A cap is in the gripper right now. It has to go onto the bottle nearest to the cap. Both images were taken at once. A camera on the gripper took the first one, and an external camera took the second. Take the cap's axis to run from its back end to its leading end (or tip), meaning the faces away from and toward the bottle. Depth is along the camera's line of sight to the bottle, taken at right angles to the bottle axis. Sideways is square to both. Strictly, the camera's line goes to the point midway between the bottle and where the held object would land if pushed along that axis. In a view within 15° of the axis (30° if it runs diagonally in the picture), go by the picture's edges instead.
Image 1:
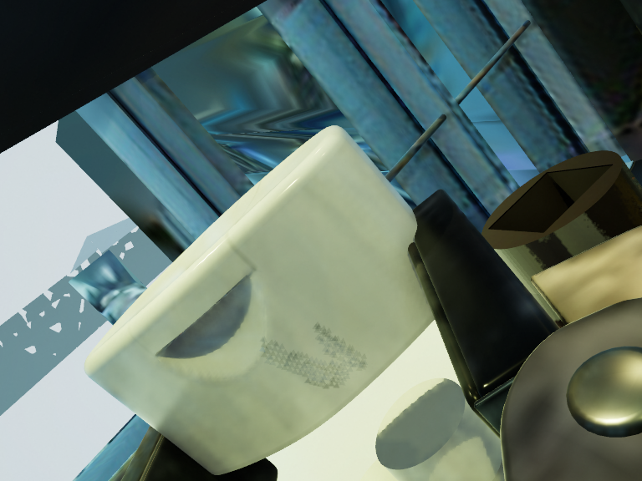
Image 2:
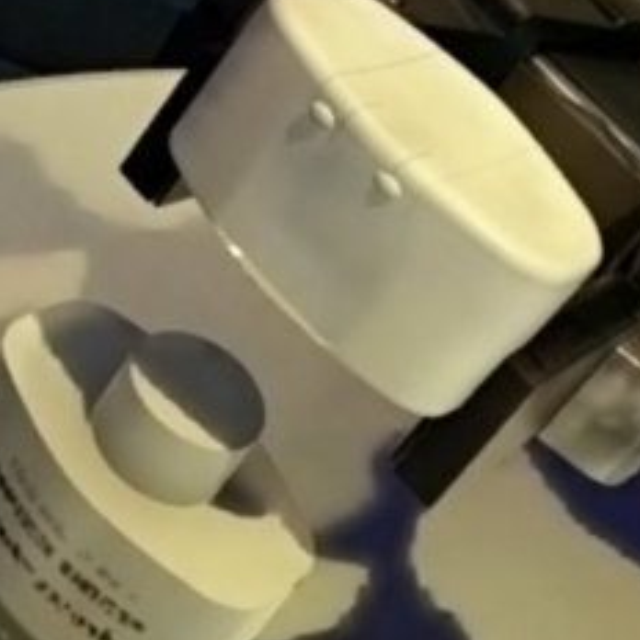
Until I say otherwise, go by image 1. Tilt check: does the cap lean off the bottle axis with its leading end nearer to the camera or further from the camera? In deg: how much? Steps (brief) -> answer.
If it were straight, the cap would be seen about 70° from end-on
It's seen about 67° from end-on
Its back end leans 70 - 67 = 3° nearer to the camera, so its leading end points further from the camera
=> further, 3 degrees

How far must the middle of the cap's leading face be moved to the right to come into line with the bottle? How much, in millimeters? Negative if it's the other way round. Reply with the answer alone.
3.6

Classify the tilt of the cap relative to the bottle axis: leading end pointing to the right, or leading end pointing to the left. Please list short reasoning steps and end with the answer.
Leading end at [323, 353]
20 mm back along its center line: [223, 258]
If it were straight, that would be at [228, 252]
The difference has a component of 7.0 px to the left
At about 7.44 px/mm, that's 7.0 / 7.44 = 0.9 mm
Its back end leans asin(0.9 / 20) = 3° that way, so its leading end points to the right
=> right

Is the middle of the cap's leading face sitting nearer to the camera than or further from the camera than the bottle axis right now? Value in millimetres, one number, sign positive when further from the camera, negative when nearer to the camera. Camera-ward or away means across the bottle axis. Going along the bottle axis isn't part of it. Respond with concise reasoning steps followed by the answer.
Image 1: leading end at [323, 353], bottle at [416, 419]
Image 2: leading end at [326, 256], bottle at [199, 388]
Let g be the gap along the axis, d the offset away from image 1's camera, and s the offset to the right in image 1
s ≈ -3.6 mm
In image 1 it looks 15.2 mm out along the axis: 0.84 g + 0.54 d + 0.01 s = 15.2
In image 2 it looks 20.5 mm out along the axis: 0.78 g - 0.63 d - 0.04 s = 20.5
Solving: g = 21.7 mm, d = -5.5 mm
=> -5.5
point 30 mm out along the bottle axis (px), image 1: [296, 289]
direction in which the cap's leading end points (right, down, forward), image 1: [0.67, 0.70, 0.24]
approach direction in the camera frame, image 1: [0.65, 0.74, 0.17]
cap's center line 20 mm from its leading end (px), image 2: [424, 134]
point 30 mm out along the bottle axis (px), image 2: [323, 212]
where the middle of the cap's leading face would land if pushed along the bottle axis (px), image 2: [238, 378]
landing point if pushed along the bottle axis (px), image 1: [415, 451]

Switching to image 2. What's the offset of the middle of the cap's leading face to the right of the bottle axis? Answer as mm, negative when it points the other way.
3.1

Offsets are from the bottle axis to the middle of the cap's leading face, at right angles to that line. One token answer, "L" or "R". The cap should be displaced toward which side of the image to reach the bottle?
L
